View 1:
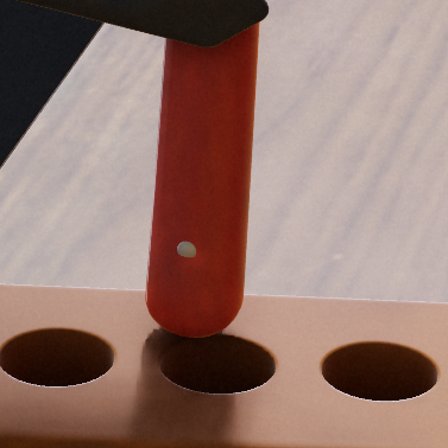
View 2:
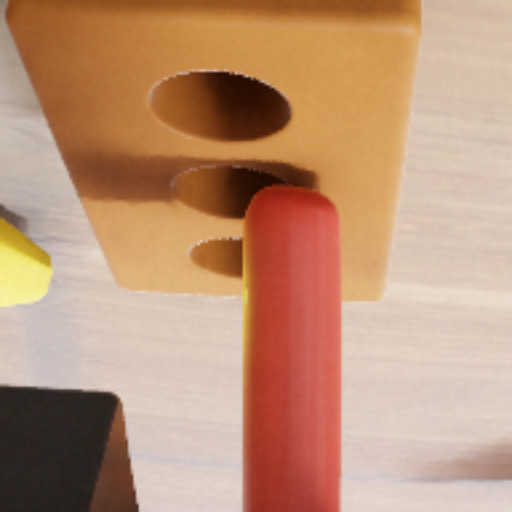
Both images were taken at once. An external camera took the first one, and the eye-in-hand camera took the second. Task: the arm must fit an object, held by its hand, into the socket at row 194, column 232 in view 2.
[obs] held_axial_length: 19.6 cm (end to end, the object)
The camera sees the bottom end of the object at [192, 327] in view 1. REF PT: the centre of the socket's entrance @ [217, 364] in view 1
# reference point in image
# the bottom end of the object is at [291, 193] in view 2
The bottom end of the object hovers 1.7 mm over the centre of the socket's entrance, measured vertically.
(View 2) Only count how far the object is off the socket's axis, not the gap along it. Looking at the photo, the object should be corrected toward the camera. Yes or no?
No
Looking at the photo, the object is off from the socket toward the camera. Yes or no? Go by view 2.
Yes
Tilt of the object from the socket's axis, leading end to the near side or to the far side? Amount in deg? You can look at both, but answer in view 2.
1.4° to the near side
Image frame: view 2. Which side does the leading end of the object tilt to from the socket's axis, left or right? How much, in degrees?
1.2° right
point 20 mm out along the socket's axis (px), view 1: [220, 261]
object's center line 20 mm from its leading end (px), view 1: [196, 226]
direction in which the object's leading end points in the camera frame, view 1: [-0.03, 0.86, 0.51]
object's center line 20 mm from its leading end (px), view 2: [281, 313]
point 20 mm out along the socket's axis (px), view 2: [222, 309]
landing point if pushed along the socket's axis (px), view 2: [292, 183]
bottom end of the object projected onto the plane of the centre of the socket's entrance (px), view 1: [192, 335]
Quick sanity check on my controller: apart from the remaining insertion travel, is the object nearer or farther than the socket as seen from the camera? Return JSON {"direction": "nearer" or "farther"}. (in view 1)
{"direction": "farther"}
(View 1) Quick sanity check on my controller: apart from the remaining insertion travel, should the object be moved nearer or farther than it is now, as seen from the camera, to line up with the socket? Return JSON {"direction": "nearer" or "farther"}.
{"direction": "nearer"}
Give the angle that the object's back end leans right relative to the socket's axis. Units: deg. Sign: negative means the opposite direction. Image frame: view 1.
+1.2
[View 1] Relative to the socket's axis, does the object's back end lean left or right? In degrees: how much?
1.2° right
